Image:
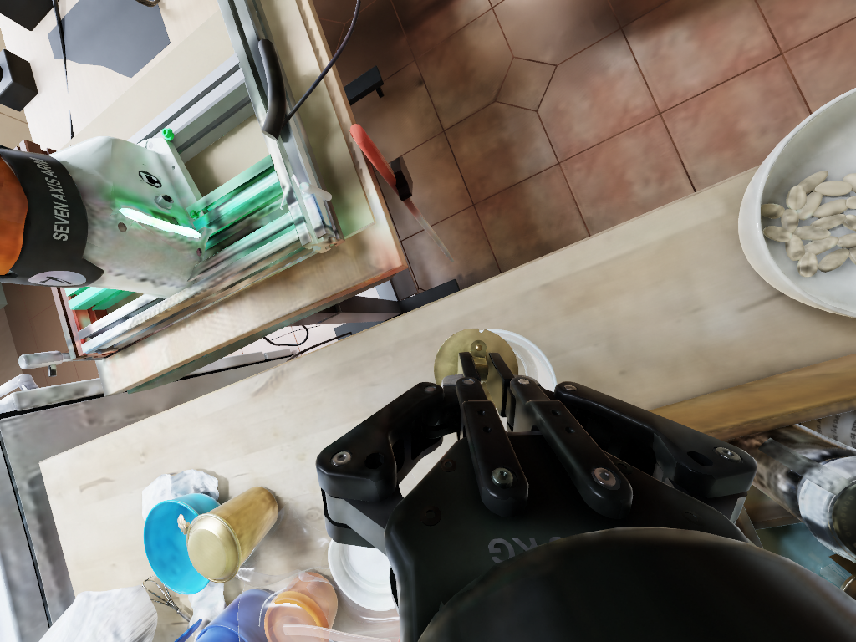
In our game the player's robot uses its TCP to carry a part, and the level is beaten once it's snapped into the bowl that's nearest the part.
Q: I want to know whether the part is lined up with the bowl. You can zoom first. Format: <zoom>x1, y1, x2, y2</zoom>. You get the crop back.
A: <zoom>330, 230, 590, 490</zoom>
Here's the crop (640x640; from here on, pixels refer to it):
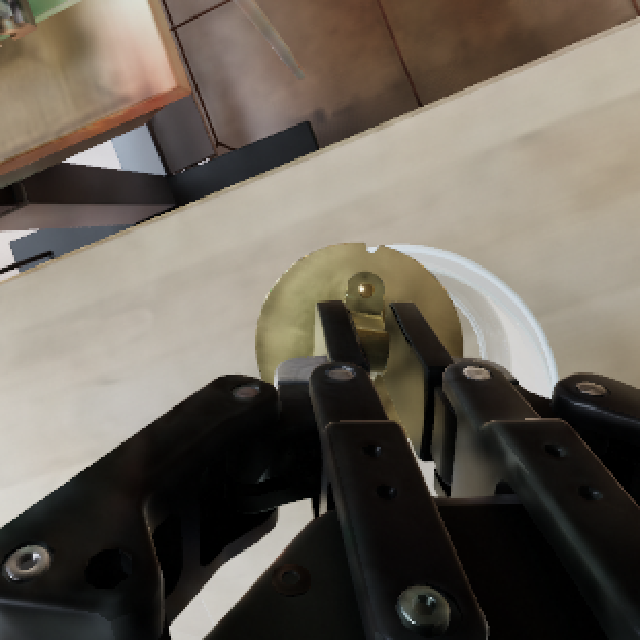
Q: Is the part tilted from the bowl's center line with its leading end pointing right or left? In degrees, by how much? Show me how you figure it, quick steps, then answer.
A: Leading end at (357, 343)
30 mm back along its center line: (365, 353)
If it were straight, that would be at (347, 369)
The difference has a component of 18.0 px right
At about 4.1 px/mm, that's 18.0 / 4.1 = 4.4 mm
Its back end leans asin(4.4 / 30) = 8° that way, so its leading end points left
So: 8 degrees left
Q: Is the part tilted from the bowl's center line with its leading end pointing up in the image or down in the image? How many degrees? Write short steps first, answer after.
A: Leading end at (357, 343)
30 mm back along its center line: (365, 353)
If it were straight, that would be at (347, 369)
The difference has a component of 15.7 px up in the image
At about 4.01 px/mm, that's 15.7 / 4.01 = 3.9 mm
Its back end leans asin(3.9 / 30) = 7° that way, so its leading end points down in the image
So: 7 degrees down
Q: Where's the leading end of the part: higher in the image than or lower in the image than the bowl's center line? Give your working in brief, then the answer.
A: Leading end at (357, 343), bowl at (401, 406)
Gap along the axis ≈ 9.8 mm
Pushed straight in, it lands at (359, 337)
Its miss has a component of 66.0 px up in the image
Scale that way ≈ 3.26 px/mm
Offset = 66.0 / 3.26 = 20.2 mm
So: higher
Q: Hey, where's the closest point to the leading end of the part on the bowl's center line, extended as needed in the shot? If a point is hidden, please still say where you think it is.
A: (401, 416)
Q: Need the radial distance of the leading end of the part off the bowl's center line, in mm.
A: 23.9
